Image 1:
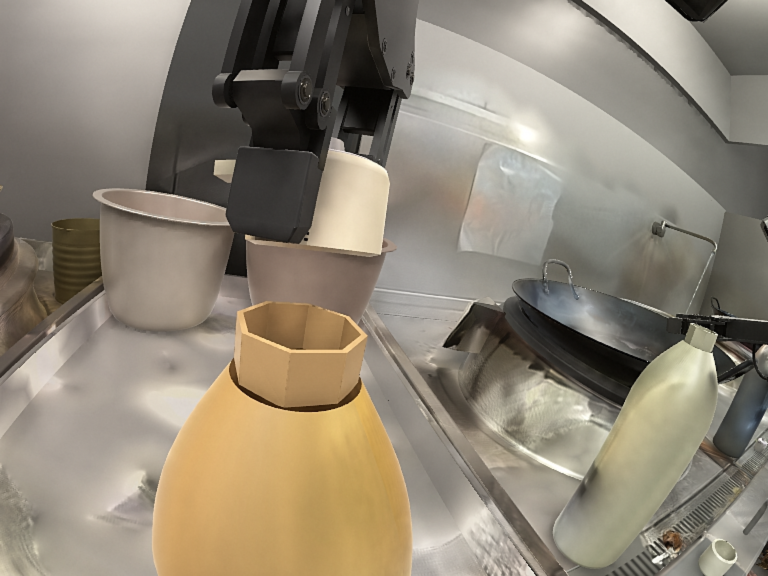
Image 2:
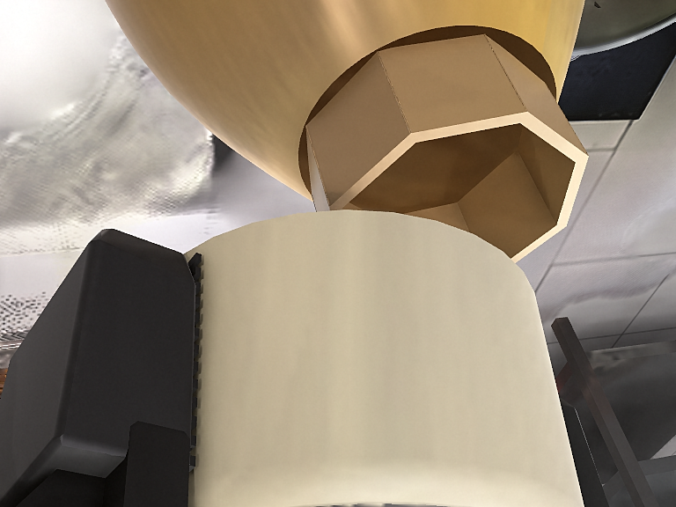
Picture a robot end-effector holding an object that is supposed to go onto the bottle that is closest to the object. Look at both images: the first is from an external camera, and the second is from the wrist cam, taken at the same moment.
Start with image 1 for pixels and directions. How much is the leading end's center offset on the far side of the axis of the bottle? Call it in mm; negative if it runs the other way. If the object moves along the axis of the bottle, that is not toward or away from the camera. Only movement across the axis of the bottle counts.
+17.7

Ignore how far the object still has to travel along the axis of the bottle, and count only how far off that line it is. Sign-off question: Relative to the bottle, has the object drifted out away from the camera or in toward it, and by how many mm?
Out away from the camera, 17.7 mm

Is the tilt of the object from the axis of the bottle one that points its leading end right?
Yes

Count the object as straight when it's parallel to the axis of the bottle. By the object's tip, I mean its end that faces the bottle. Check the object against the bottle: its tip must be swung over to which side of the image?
Left

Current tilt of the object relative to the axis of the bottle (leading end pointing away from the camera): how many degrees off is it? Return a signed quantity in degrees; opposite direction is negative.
-10.2

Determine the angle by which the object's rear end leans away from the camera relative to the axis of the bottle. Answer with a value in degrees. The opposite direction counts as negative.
+10.2

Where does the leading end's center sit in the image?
x=312, y=250

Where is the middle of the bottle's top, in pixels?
x=301, y=323

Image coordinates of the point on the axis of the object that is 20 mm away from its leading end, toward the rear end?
x=322, y=178

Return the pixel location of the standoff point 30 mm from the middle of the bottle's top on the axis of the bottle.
x=323, y=194

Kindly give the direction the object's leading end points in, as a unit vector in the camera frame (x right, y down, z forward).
[-0.13, 0.99, 0.08]

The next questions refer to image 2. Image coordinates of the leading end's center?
x=338, y=327

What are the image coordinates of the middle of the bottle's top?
x=456, y=217

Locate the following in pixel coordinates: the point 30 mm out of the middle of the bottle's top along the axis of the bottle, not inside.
x=559, y=462

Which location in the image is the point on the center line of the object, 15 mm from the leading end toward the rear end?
x=345, y=478

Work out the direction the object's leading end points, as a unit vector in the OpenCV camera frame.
[-0.04, -0.79, 0.62]

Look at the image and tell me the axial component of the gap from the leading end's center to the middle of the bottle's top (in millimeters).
14.2 mm

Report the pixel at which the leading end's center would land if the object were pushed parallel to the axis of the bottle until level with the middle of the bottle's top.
x=308, y=216

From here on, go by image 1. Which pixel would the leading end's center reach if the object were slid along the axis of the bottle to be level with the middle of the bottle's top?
x=304, y=300

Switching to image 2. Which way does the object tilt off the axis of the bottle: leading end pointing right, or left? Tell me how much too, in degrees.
Right, 10.0°
